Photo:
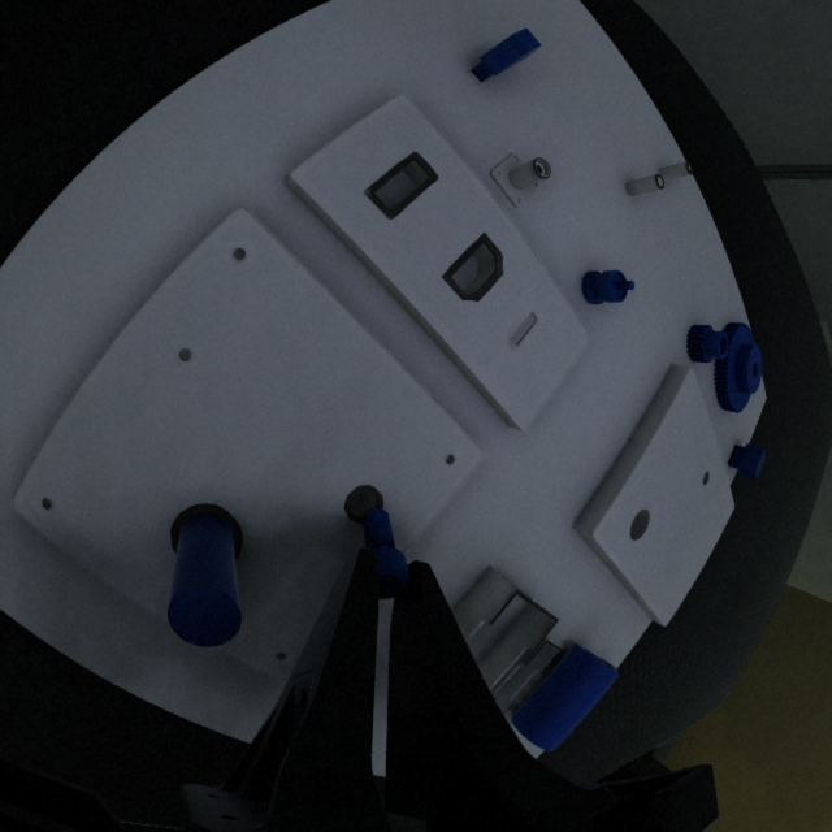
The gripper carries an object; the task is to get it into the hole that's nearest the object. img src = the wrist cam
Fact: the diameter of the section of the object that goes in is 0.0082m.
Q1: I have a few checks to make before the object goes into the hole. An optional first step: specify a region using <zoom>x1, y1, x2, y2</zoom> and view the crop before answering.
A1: <zoom>310, 460, 440, 590</zoom>
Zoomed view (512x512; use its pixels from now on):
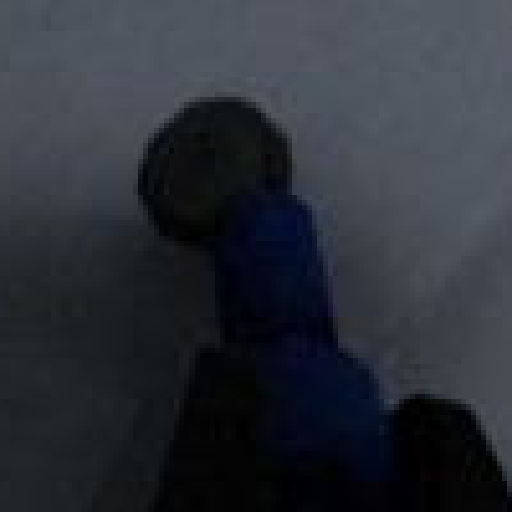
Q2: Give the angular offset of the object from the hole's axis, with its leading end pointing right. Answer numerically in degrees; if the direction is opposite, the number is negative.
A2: 14
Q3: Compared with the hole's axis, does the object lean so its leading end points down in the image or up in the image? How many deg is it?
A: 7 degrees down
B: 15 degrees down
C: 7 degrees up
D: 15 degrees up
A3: D
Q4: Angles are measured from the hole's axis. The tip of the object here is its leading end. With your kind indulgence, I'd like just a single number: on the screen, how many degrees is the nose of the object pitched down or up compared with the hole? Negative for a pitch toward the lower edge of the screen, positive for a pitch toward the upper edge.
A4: +15°
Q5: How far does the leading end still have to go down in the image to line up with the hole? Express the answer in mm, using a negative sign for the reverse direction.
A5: -3.6
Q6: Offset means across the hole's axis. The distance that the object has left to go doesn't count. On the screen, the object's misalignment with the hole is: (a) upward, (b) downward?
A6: (b) downward
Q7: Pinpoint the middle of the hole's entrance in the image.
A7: (216, 176)
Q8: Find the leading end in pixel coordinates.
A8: (261, 225)
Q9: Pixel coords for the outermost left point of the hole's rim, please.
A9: (162, 184)
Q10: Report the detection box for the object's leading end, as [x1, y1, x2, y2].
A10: [209, 184, 313, 265]
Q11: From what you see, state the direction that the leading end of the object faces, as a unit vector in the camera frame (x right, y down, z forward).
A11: [-0.17, -0.42, 0.89]
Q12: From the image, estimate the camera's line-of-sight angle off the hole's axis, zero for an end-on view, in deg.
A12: 28
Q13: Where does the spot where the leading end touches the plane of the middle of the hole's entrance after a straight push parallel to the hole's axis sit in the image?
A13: (250, 213)
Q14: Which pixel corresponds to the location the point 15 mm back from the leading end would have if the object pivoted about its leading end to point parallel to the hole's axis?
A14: (334, 304)
